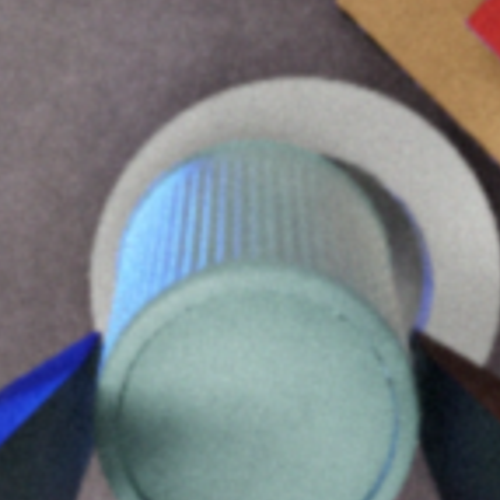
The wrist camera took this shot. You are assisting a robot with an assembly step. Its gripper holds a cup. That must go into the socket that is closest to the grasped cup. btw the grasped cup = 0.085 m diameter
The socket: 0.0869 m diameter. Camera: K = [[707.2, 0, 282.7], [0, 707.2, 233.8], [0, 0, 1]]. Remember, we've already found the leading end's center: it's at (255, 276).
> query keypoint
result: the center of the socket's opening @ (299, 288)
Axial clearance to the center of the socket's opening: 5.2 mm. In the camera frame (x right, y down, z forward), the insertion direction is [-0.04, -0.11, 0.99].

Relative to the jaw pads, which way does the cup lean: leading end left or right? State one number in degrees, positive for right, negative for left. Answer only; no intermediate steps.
+0.6
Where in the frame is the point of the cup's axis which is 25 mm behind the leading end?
(255, 297)
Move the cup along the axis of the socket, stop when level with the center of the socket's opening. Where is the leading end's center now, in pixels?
(255, 273)
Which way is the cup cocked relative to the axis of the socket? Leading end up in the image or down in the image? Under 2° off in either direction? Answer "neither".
up
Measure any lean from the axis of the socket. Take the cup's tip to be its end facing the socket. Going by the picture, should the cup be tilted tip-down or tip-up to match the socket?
tip-down
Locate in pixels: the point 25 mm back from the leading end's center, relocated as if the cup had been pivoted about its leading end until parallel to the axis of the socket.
(255, 292)
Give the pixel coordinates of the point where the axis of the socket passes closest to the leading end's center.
(300, 291)
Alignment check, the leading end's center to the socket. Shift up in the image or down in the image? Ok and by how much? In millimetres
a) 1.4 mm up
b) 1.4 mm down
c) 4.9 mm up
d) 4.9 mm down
d
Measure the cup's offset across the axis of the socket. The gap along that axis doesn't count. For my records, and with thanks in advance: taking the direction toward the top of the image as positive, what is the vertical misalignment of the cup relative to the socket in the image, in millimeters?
+4.9 mm
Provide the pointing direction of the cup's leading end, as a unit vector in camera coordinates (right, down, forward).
[-0.04, -0.18, 0.98]
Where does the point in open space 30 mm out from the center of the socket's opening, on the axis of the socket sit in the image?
(305, 308)
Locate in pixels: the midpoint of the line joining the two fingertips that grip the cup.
(258, 361)
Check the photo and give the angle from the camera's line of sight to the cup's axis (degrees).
13.6
